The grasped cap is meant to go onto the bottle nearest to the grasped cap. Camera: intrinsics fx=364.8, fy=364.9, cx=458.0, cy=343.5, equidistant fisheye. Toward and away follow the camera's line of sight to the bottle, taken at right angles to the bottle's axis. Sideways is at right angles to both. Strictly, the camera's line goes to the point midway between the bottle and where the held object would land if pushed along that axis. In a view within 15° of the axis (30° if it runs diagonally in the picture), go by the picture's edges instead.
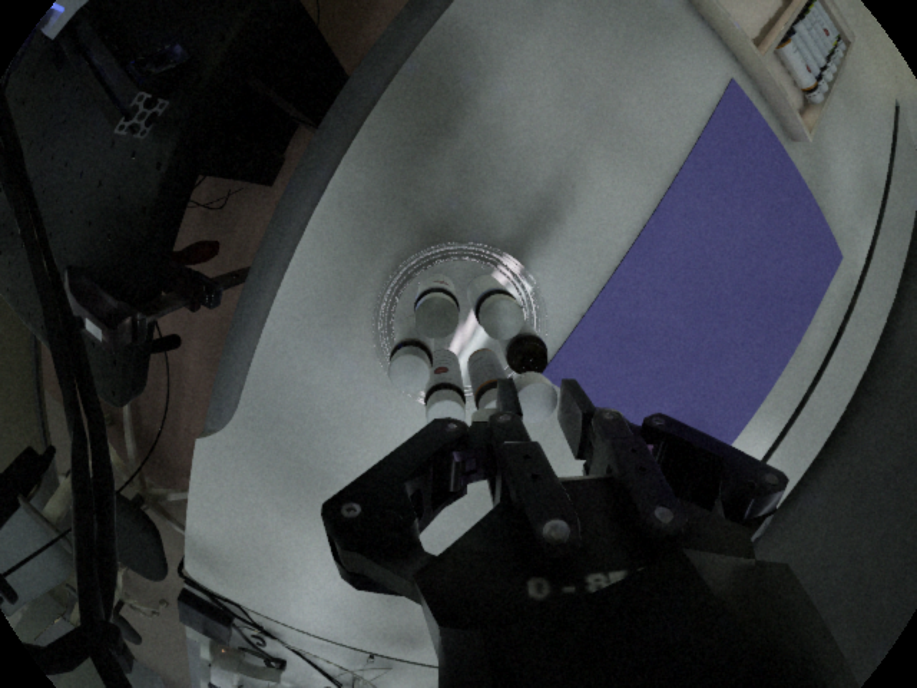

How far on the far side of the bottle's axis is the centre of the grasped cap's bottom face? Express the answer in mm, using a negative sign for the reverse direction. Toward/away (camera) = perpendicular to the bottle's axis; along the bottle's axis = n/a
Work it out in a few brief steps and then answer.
Leading end at (529, 391), bottle at (531, 361)
Gap along the axis ≈ 20.7 mm
Pushed straight on, it lands at (520, 374)
Its miss has a component of 4.9 px further from the camera
Scale that way ≈ 1.66 px/mm
Offset = 4.9 / 1.66 = 3.0 mm
Answer: +3.0
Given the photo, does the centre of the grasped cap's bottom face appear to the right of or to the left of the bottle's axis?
Left
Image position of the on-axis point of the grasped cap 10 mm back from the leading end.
(534, 399)
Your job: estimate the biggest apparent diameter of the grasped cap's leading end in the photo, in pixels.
42
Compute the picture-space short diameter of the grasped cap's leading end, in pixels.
36
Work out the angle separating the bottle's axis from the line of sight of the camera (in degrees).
26
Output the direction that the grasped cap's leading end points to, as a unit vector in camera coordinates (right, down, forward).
[-0.06, -0.30, 0.95]
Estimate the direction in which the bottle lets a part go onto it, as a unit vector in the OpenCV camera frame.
[-0.06, -0.32, 0.95]
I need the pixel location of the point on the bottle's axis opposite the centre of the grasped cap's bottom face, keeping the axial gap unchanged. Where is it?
(541, 377)
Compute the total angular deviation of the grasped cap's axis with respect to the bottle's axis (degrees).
1
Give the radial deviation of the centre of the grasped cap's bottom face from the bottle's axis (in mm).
9.2
